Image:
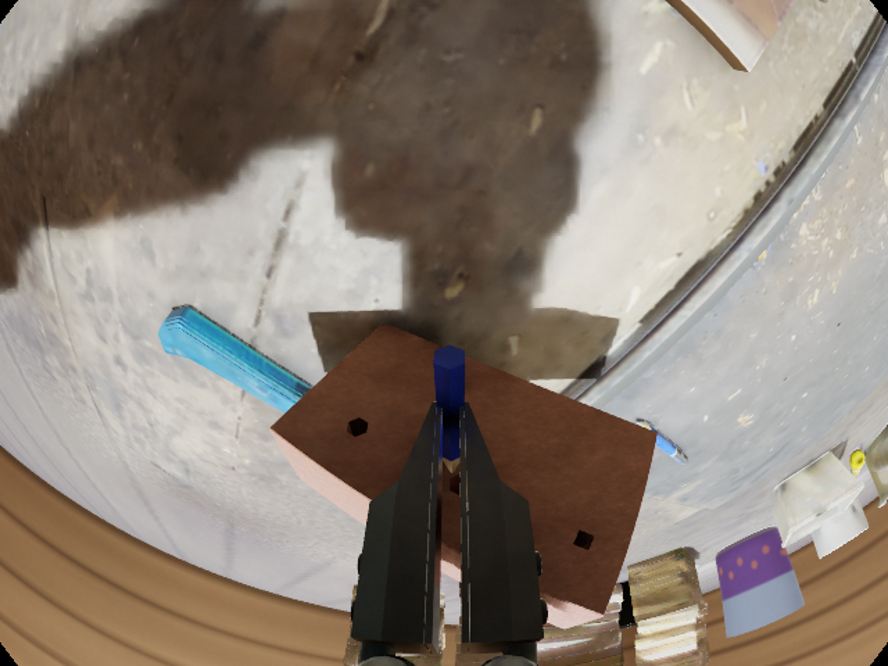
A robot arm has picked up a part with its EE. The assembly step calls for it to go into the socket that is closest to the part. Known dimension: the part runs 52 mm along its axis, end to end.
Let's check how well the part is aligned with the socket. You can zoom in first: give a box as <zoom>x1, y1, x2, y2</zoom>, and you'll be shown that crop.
<zoom>390, 390, 530, 530</zoom>
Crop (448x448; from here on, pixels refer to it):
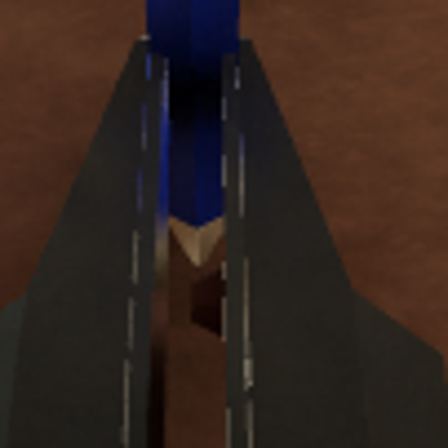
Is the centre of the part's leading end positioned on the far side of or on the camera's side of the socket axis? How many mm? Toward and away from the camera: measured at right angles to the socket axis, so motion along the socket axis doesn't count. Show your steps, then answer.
Leading end at (199, 261), socket at (228, 302)
Gap along the axis ≈ 5.8 mm
Pushed straight in, it lands at (198, 286)
Its miss has a component of 14.0 px away from the camera
Scale that way ≈ 8.28 px/mm
Offset = 14.0 / 8.28 = 1.7 mm
So: 1.7 mm to the far side
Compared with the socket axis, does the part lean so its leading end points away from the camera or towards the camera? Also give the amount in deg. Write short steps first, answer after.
Leading end at (199, 261)
30 mm back along its center line: (194, 86)
If it were straight, that would be at (204, 91)
The difference has a component of 4.4 px away from the camera
At about 9.73 px/mm, that's 4.4 / 9.73 = 0.5 mm
Its tail end leans asin(0.5 / 30) = 1° that way, so its leading end points towards the camera
So: 1 degree towards
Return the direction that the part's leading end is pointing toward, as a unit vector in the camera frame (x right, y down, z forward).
[0.03, 0.77, 0.64]
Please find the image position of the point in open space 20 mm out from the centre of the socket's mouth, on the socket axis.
(236, 207)
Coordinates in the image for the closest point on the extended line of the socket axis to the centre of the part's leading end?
(230, 277)
